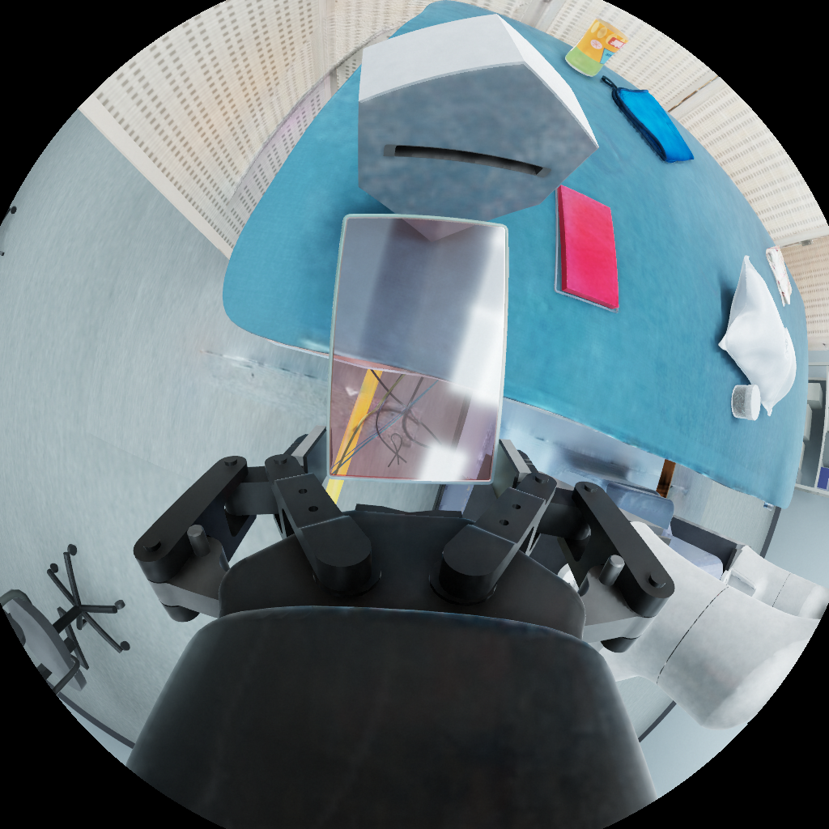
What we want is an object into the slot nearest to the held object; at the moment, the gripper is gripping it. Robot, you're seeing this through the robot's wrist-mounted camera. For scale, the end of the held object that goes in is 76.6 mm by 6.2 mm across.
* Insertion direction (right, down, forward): [-0.05, -1.00, -0.08]
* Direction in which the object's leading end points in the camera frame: [0.06, -0.98, -0.19]
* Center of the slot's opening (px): (472, 157)
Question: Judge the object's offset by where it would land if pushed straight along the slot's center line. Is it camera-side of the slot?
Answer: Yes.
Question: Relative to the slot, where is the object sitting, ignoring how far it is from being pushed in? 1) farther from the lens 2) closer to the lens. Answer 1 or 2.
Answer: 2
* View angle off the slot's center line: 49°
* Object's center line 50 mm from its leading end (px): (419, 321)
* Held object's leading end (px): (425, 216)
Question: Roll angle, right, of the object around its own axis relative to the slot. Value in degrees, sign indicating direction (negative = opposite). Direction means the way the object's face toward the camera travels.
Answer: -9
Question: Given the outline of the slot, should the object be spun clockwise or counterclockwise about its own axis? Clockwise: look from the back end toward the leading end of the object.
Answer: Clockwise
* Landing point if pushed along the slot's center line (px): (420, 156)
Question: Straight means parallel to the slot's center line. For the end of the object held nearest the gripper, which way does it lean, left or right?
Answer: left
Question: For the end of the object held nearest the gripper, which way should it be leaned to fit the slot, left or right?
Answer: right
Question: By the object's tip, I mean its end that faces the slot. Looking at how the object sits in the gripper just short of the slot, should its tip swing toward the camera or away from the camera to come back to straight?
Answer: Its tip should swing 6° away from the camera.
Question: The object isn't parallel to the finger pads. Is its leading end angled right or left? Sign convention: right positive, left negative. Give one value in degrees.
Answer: -1
